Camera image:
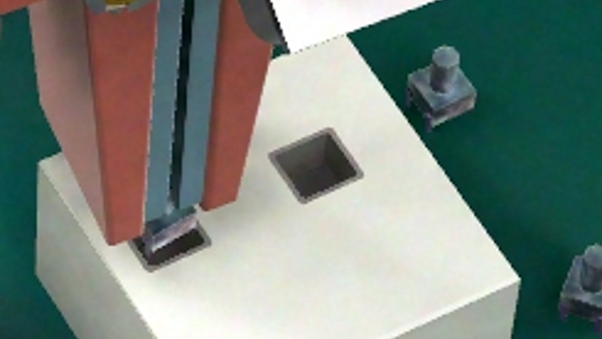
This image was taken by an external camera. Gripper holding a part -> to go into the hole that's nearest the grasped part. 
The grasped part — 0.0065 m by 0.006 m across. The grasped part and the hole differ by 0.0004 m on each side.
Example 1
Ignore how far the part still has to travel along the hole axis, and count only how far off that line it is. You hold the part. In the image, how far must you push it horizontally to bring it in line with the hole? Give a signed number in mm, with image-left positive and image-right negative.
-1 mm

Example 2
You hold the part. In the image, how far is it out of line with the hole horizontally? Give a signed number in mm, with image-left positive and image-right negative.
+1 mm

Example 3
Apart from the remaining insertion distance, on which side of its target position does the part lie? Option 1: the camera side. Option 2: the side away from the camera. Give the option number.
1

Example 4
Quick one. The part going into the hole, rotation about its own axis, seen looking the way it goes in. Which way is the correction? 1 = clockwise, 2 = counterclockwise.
1

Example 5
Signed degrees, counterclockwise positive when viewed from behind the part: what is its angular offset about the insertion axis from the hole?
+5

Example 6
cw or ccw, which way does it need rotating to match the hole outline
cw
